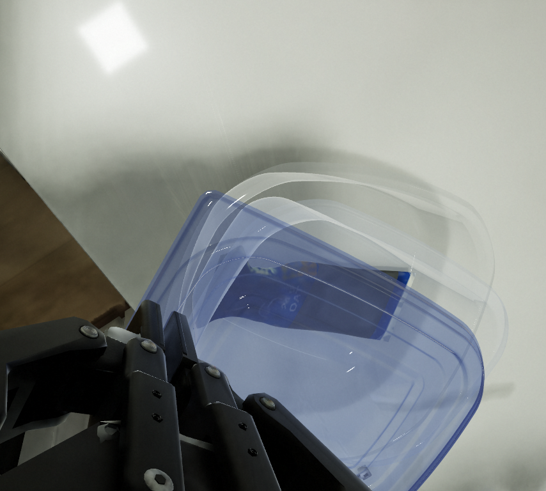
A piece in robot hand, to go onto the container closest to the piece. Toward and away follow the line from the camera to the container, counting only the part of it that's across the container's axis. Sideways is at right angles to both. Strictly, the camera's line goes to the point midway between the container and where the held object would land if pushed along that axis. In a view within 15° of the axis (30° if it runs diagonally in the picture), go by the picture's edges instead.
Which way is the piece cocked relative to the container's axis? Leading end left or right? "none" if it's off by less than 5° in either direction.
none
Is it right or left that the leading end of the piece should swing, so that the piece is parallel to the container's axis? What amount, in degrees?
1° left
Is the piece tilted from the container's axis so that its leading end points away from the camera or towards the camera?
away
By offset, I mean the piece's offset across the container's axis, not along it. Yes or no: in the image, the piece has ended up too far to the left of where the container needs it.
Yes
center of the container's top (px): (354, 355)
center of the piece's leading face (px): (303, 390)
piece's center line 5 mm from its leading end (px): (306, 396)
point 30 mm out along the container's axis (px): (386, 398)
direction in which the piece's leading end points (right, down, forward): [-0.13, -0.31, 0.94]
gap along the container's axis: 10.8 mm
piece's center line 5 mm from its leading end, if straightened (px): (307, 397)
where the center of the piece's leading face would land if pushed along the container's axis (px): (294, 374)
